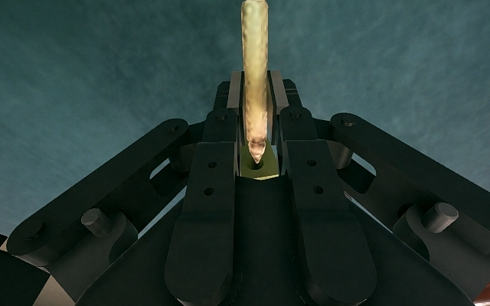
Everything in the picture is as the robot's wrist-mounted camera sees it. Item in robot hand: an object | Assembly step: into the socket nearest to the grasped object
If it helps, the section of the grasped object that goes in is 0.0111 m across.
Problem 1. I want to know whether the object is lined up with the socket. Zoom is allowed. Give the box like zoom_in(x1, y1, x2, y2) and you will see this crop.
zoom_in(200, 100, 300, 200)
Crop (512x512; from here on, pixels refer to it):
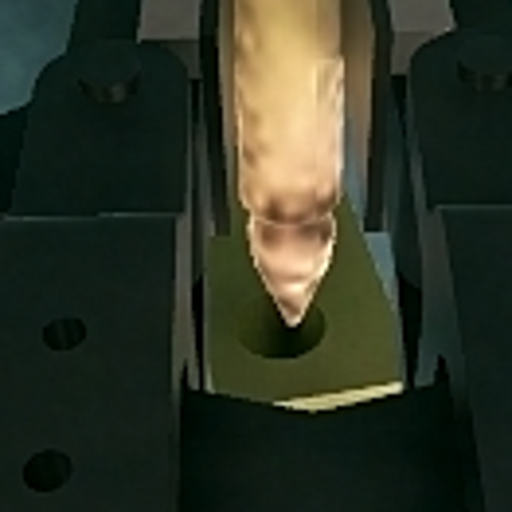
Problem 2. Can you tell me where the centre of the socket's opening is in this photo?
(280, 325)
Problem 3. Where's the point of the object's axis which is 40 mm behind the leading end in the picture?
(287, 35)
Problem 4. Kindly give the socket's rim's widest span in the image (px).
92 px
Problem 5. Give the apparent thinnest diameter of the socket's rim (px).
66 px
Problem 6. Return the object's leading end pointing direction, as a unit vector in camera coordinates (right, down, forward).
[0.04, 0.83, 0.55]
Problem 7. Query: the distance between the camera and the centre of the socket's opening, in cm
15.6 cm
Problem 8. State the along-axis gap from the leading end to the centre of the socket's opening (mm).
3 mm
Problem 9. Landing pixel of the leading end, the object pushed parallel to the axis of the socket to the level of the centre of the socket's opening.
(292, 337)
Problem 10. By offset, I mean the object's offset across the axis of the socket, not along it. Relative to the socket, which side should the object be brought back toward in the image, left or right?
Left
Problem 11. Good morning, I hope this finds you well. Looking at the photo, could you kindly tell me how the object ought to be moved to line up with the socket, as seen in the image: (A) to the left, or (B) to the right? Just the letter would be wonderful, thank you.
A
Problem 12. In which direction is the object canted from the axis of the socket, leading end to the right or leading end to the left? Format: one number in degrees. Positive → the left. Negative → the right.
0
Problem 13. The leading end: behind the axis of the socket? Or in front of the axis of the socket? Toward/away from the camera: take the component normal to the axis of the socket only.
In front
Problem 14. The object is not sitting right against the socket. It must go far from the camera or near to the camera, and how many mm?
Far from the camera, by 2 mm.
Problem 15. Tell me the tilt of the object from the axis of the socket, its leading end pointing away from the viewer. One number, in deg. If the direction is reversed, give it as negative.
-10
